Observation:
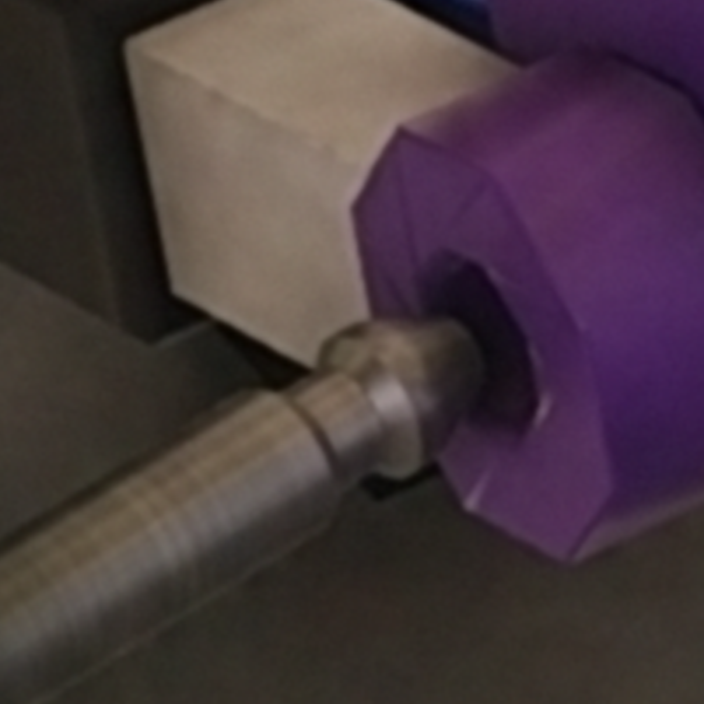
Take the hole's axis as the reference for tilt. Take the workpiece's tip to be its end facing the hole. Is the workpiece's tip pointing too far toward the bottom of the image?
No
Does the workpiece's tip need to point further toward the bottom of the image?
Yes
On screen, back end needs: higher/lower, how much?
Higher, 5°
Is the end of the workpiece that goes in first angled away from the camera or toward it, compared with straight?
away
